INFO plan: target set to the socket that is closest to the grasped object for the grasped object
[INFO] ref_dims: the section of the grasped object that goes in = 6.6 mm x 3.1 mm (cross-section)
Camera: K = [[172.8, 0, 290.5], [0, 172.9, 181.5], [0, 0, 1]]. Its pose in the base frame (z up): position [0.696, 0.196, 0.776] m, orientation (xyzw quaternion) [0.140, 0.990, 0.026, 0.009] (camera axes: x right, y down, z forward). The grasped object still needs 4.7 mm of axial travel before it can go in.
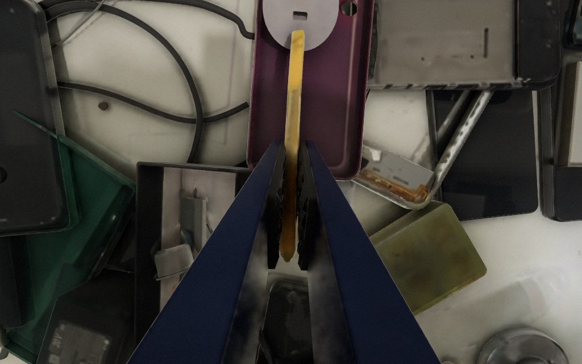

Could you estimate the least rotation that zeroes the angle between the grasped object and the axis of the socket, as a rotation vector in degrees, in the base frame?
[2, 0, -1]

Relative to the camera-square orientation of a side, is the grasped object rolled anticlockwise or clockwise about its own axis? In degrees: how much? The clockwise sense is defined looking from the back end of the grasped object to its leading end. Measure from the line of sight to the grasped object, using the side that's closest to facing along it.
17 degrees anticlockwise

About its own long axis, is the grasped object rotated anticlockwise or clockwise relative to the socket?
anticlockwise

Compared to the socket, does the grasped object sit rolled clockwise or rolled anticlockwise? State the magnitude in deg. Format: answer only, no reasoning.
17 degrees anticlockwise

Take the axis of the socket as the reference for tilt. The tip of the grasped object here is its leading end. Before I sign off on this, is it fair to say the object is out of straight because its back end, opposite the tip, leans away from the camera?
Yes

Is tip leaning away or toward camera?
toward

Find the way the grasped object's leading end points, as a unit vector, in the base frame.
[-0.32, -0.92, -0.25]

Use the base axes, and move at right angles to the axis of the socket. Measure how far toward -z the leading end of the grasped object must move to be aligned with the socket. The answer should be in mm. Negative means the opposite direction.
-4

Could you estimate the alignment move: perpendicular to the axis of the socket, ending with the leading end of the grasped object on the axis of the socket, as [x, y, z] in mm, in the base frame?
[-0.7, -1.0, 4.1]

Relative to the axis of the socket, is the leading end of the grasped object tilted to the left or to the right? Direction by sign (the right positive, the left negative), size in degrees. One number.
-1

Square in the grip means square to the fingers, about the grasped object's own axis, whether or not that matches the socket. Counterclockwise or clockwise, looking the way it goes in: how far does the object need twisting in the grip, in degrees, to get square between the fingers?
clockwise, 17 degrees

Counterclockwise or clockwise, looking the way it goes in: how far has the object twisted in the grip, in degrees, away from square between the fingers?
counterclockwise, 17 degrees

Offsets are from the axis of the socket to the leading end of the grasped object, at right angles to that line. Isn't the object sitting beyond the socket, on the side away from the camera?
Yes

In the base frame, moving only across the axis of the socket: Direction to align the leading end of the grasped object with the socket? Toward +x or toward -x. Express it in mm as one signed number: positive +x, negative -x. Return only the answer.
-1
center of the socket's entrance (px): (300, 16)
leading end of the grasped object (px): (298, 32)
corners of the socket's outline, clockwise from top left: (292, 11), (307, 12), (306, 20), (292, 19)
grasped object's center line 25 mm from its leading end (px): (296, 73)
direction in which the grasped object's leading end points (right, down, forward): [0.05, -0.98, 0.20]
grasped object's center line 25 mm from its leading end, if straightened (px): (295, 72)
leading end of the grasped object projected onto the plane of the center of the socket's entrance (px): (298, 25)
